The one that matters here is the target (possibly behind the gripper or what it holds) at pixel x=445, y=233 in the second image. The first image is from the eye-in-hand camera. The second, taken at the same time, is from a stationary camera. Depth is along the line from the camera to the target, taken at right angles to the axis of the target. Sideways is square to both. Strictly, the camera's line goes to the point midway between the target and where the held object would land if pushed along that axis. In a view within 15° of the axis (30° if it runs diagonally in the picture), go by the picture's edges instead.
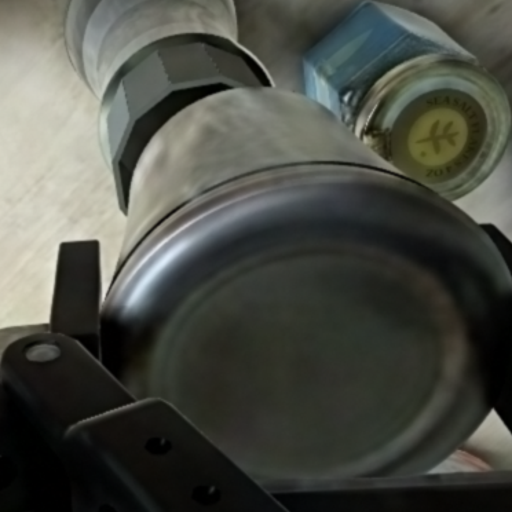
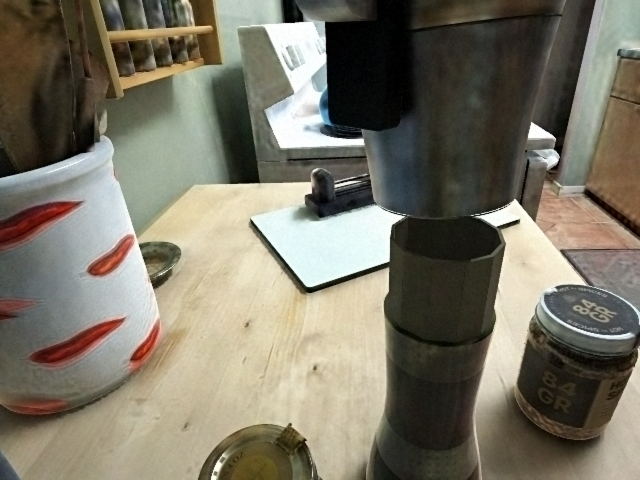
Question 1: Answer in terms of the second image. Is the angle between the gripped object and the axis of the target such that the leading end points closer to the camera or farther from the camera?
Closer
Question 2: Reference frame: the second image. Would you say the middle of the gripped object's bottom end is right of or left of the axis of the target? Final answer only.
Left
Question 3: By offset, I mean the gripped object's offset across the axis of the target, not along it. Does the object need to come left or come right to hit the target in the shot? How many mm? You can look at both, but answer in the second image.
Right, 3 mm
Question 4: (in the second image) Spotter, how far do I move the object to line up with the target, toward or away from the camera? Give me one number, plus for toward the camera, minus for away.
-5 mm
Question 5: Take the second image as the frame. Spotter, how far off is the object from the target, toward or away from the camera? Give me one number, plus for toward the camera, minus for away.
+5 mm
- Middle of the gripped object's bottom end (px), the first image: (245, 197)
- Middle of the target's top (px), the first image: (206, 170)
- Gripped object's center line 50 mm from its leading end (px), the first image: (292, 333)
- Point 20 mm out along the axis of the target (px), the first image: (219, 202)
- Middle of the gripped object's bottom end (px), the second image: (441, 194)
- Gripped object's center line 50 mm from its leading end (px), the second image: (443, 39)
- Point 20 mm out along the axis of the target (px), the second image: (450, 185)
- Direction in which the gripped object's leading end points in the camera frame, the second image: [0.11, 0.91, 0.40]
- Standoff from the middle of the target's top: 0.018 m
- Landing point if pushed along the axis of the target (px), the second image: (437, 239)
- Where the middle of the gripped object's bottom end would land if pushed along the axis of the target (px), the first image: (232, 168)
